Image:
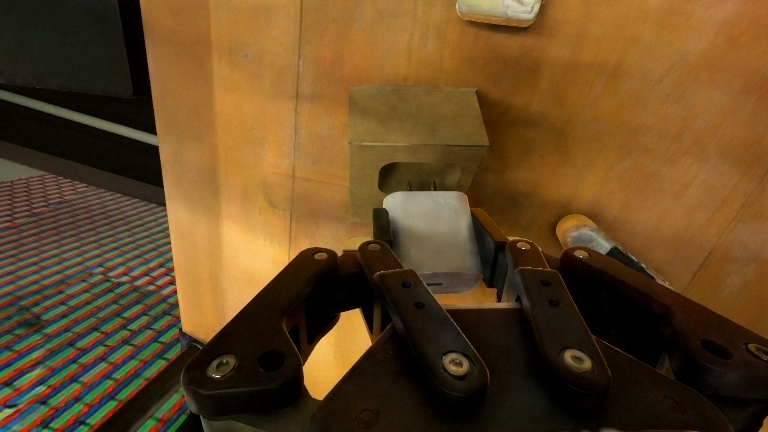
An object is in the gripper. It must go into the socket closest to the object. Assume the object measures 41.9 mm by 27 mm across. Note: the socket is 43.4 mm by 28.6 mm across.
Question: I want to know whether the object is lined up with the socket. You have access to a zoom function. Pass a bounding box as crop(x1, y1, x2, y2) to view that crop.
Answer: crop(320, 120, 520, 320)
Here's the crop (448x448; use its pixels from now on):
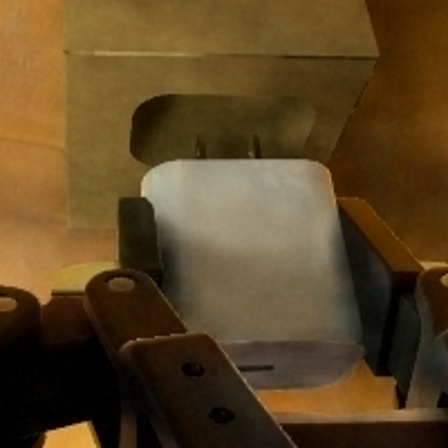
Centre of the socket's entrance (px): (220, 133)
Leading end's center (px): (226, 138)
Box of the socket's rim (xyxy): [129, 94, 315, 167]
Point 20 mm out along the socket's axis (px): (228, 204)
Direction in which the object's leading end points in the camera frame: [-0.04, -0.84, 0.54]
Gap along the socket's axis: 2.0 mm
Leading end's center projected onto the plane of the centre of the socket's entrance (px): (225, 132)

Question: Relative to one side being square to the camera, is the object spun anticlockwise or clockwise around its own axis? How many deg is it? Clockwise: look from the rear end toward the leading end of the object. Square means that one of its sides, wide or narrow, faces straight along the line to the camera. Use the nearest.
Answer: 12.0 degrees clockwise

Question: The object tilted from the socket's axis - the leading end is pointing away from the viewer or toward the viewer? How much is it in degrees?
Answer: 1.9 degrees away
